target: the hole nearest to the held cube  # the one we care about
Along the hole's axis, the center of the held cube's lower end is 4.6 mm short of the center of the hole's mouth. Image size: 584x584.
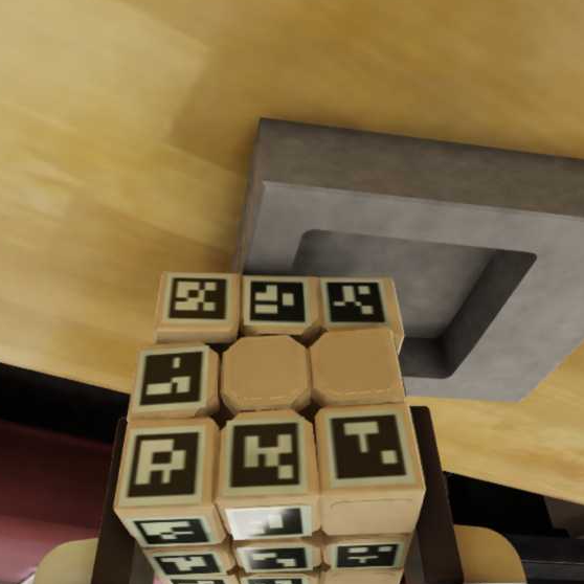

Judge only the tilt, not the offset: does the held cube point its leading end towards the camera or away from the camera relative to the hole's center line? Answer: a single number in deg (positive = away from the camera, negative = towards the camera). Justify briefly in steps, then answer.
Leading end at (275, 343)
50 mm back along its center line: (280, 527)
If it were straight, that would be at (283, 533)
The difference has a component of 5.5 px towards the camera
At about 1.52 px/mm, that's 5.5 / 1.52 = 3.6 mm
Its back end leans asin(3.6 / 50) = 4° that way, so its leading end points away from the camera
Answer: 4
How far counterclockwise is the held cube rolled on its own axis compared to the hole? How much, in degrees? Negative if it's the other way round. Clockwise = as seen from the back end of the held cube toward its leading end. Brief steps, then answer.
Across its leading end, its midline runs from (170, 341) to (378, 345)
Matched to the hole, that would run from (169, 333) to (375, 352)
So it's rolled about 7° counterclockwise
Answer: 7
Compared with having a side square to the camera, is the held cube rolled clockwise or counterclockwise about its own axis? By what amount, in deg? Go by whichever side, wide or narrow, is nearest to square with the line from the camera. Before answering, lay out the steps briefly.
Across its leading end, its midline runs from (170, 341) to (378, 345)
Square to the camera, that would run from (170, 346) to (379, 340)
So it's rolled about 5° clockwise
Answer: 5° clockwise
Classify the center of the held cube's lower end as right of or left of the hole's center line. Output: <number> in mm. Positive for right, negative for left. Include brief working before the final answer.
Leading end at (275, 343), hole at (388, 316)
Gap along the axis ≈ 4.6 mm
Pushed straight in, it lands at (274, 329)
Its miss has a component of 114.5 px left
Scale that way ≈ 3.64 px/mm
Offset = 114.5 / 3.64 = 31.5 mm
Answer: -31.5
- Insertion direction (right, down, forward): [-0.03, -0.77, 0.63]
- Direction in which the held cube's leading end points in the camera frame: [-0.02, -0.73, 0.69]
